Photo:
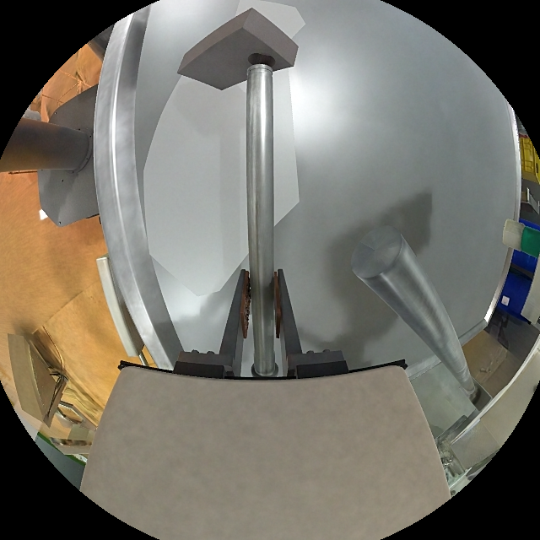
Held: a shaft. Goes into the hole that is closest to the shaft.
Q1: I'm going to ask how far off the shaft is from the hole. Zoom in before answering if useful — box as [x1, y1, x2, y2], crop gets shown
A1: [190, 30, 320, 160]
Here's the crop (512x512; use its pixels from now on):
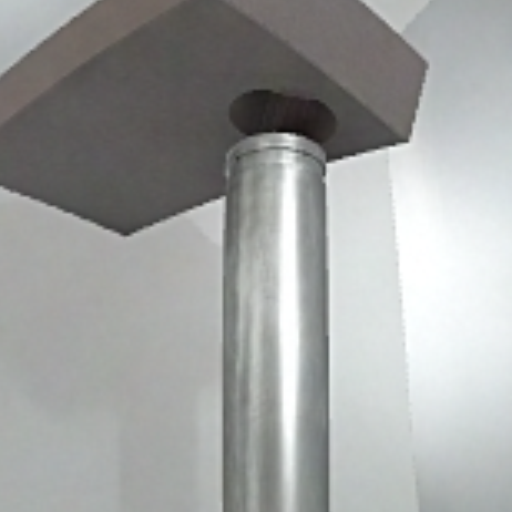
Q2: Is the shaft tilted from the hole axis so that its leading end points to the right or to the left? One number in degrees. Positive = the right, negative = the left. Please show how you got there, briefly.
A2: Leading end at (276, 156)
50 mm back along its center line: (275, 363)
If it were straight, that would be at (221, 359)
The difference has a component of 53.2 px to the right
At about 5.48 px/mm, that's 53.2 / 5.48 = 9.7 mm
Its rear end leans asin(9.7 / 50) = 11° that way, so its leading end points to the left
Answer: -11
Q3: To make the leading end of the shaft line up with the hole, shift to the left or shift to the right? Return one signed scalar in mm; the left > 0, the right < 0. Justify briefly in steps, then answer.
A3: Leading end at (276, 156), hole at (282, 119)
Gap along the axis ≈ 9.5 mm
Pushed straight in, it lands at (285, 123)
Its miss has a component of 4.2 px to the right
Scale that way ≈ 5.07 px/mm
Offset = 4.2 / 5.07 = 0.8 mm
Answer: 0.8
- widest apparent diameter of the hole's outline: 111 px
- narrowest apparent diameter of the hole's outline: 57 px
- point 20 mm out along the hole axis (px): (261, 189)
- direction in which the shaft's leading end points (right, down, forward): [-0.01, -0.93, -0.36]
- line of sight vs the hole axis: 52°
